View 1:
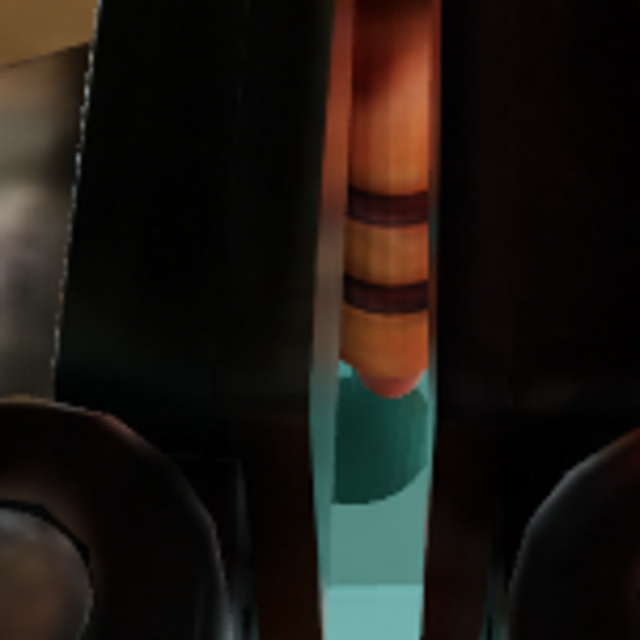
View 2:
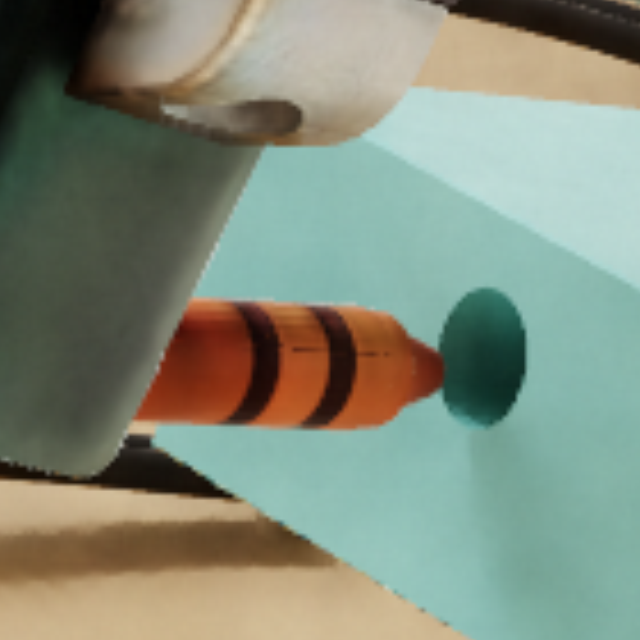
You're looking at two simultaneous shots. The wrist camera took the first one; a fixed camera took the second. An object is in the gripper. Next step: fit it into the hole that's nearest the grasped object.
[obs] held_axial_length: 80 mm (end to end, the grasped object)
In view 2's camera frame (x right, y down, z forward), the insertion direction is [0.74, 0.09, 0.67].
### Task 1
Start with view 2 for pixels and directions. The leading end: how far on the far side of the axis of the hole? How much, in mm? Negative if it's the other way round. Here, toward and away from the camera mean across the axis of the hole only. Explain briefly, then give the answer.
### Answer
View 2: leading end at [431, 372], hole at [481, 358]
View 1: leading end at [389, 375], hole at [347, 428]
Let g be the gap along the axis, d the offset away from view 2's camera, and s the offset downward in view 2
s ≈ 1.1 mm
In view 2 it looks 3.2 mm out along the axis: 0.76 g + 0.65 d = 3.2
In view 1 it looks 1.9 mm across the axis (right is positive): 0.91 d - 0.43 s = 1.9
Solving: g = 2.0 mm, d = 2.6 mm
Answer: 2.6
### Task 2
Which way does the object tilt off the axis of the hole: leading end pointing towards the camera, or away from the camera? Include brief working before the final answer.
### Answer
Leading end at [431, 372]
20 mm back along its center line: [201, 360]
If it were straight, that would be at [188, 355]
The difference has a component of 11.9 px towards the camera
At about 9.95 px/mm, that's 11.9 / 9.95 = 1.2 mm
Its rear end leans asin(1.2 / 20) = 3° that way, so its leading end points away from the camera
Answer: Away
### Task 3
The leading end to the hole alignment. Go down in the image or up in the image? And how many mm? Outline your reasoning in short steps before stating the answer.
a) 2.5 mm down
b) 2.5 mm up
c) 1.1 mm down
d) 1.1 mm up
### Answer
Leading end at [431, 372], hole at [481, 358]
Gap along the axis ≈ 2.0 mm
Pushed straight in, it lands at [454, 373]
Its miss has a component of 17.0 px down in the image
Scale that way ≈ 15.53 px/mm
Offset = 17.0 / 15.53 = 1.1 mm
Answer: d
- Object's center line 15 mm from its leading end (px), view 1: [392, 185]
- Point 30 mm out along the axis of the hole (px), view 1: [387, 17]
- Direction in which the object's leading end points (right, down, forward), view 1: [0.02, 0.69, 0.72]
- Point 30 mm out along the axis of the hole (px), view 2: [115, 332]
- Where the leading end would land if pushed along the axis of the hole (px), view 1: [387, 398]
